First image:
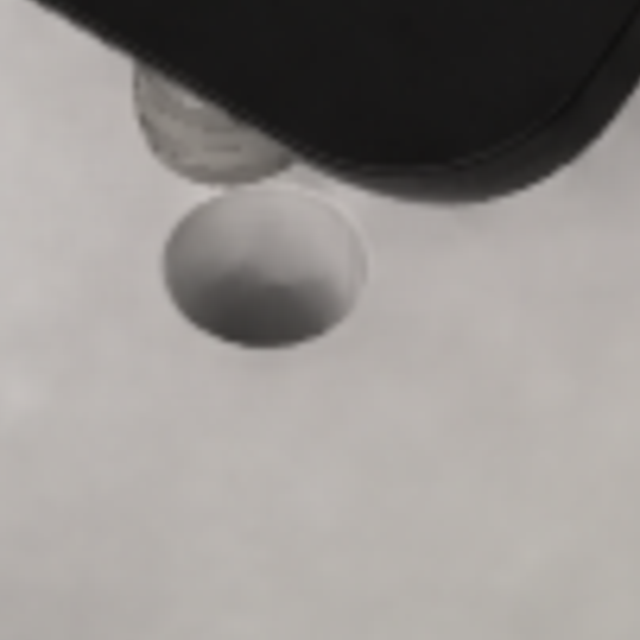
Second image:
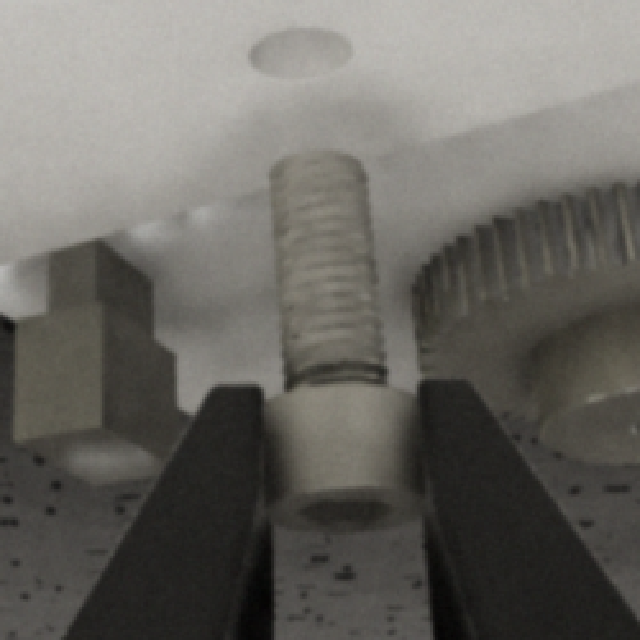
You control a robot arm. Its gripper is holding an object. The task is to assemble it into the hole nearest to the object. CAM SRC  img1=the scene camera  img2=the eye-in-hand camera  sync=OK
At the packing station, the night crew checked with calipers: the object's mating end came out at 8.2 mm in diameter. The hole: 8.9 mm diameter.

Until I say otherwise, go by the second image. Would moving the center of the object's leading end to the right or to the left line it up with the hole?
left
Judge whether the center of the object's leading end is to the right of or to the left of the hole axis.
right
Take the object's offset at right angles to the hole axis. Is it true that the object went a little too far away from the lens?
No
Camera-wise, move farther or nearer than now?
Farther
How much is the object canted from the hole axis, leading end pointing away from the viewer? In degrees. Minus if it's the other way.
-0.3
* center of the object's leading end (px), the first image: (228, 112)
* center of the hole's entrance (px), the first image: (265, 262)
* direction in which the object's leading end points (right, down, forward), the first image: [0.01, 0.62, 0.78]
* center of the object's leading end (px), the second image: (317, 172)
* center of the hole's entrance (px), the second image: (301, 56)
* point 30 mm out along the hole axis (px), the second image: (326, 381)
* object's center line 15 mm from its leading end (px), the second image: (332, 342)
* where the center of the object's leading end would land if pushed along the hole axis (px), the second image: (307, 44)
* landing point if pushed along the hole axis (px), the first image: (228, 284)
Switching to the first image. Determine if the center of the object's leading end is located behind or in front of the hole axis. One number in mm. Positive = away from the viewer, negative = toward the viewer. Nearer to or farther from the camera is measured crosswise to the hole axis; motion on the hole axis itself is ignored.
-1.2
